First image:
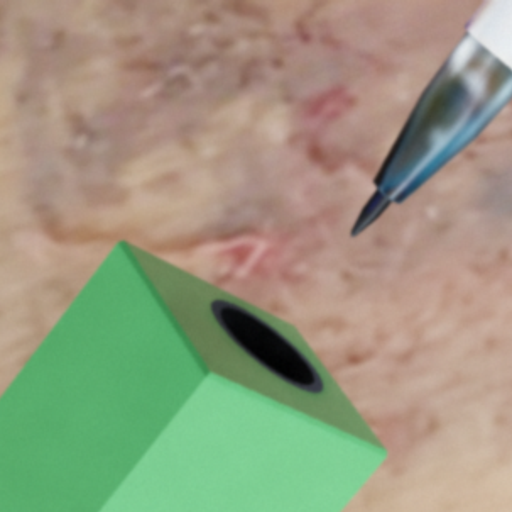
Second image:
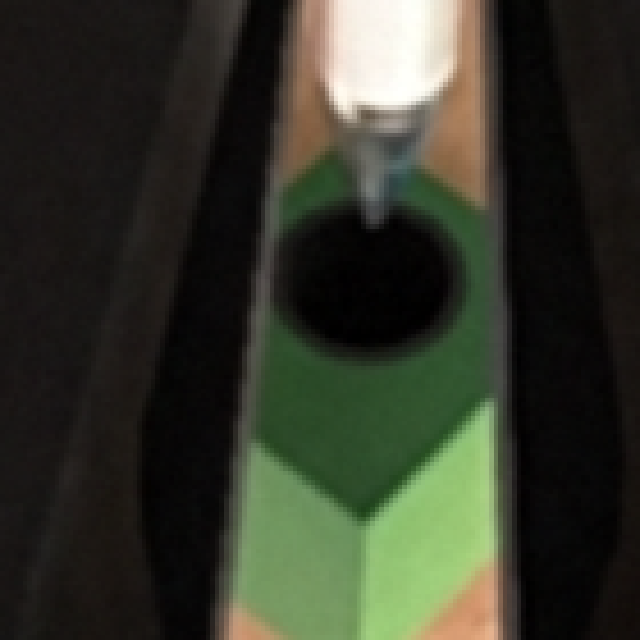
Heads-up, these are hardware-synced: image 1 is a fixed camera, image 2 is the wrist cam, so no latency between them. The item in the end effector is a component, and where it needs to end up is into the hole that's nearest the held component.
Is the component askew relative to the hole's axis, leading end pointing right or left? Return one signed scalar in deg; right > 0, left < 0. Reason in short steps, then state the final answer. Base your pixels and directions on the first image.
Leading end at [350, 237]
20 mm back along its center line: [467, 93]
If it were straight, that would be at [466, 92]
The difference has a component of 0.8 px right
At about 9.4 px/mm, that's 0.8 / 9.4 = 0.1 mm
Its back end leans asin(0.1 / 20) = 0° that way
Answer: 0
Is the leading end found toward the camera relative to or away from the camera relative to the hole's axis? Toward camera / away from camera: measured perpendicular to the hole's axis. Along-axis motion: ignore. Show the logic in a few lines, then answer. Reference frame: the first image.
The first image: leading end at [350, 237], hole at [267, 346]
The second image: leading end at [373, 224], hole at [368, 278]
Let g be the gap along the axis, d the offset away from the first image's camera, and s the offset to the right in the first image
s ≈ -0.3 mm
In the first image it looks 15.0 mm out along the axis: 0.97 g + 0.26 d = 15.0
In the second image it looks 4.3 mm out along the axis: 0.45 g + 0.88 d + 0.15 s = 4.3
Solving: g = 16.4 mm, d = -3.4 mm
Answer: toward
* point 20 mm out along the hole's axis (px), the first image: [376, 210]
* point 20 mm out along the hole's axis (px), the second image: [373, 163]
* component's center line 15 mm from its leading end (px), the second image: [379, 124]
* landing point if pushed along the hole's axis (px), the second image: [369, 314]
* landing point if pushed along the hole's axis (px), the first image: [260, 350]
